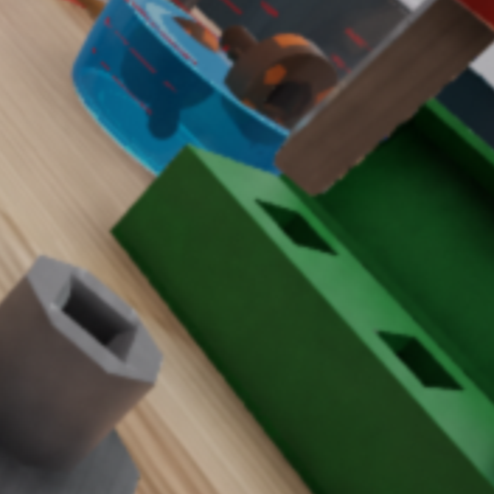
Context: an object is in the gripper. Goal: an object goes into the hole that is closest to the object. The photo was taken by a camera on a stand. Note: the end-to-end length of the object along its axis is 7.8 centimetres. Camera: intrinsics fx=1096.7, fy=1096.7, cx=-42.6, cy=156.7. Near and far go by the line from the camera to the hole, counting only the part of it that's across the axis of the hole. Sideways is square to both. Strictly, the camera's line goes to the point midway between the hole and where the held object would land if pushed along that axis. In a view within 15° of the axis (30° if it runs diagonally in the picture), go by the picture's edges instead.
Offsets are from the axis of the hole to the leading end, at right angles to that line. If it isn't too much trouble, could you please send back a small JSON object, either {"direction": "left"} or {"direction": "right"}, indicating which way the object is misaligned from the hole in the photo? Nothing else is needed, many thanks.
{"direction": "right"}
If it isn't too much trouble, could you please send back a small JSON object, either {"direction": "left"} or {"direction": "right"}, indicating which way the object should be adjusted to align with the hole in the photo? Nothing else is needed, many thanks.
{"direction": "left"}
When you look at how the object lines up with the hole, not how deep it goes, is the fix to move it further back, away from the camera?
Yes
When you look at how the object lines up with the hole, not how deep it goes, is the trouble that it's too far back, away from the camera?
No
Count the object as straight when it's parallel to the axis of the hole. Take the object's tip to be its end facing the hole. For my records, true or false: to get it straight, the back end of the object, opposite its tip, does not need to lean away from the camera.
False
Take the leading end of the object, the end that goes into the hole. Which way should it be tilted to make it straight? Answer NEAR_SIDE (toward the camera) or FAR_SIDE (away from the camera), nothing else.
NEAR_SIDE
